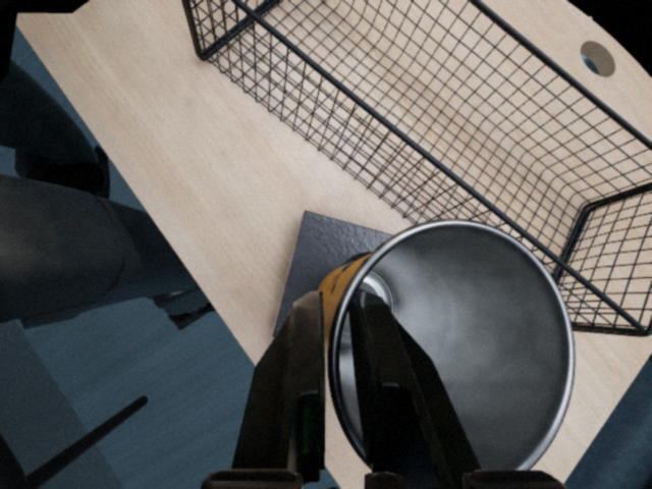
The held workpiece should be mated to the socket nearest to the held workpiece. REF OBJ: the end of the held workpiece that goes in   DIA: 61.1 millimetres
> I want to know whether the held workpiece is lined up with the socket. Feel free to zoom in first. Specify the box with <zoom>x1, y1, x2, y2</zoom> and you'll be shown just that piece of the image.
<zoom>200, 170, 450, 420</zoom>
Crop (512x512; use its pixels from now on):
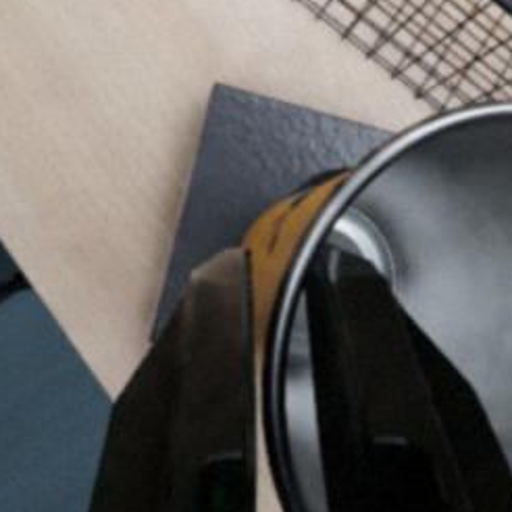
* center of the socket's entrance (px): (355, 254)
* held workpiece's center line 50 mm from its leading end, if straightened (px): (376, 278)
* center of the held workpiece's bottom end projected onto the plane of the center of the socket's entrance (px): (314, 281)
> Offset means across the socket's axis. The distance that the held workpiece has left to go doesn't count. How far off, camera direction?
15.9 mm too close to the camera.
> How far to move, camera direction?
15.9 mm away from the camera.
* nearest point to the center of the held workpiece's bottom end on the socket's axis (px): (359, 253)
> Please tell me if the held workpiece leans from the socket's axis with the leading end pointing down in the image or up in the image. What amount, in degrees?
up, 8 degrees
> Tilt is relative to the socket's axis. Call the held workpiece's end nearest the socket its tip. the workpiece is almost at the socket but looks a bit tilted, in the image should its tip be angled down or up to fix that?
its tip should be angled down.
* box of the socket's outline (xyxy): [269, 167, 435, 346]
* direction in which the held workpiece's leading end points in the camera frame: [-0.20, 0.08, 0.98]
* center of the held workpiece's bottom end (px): (318, 281)
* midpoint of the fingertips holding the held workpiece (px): (279, 261)
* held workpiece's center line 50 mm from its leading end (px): (376, 306)
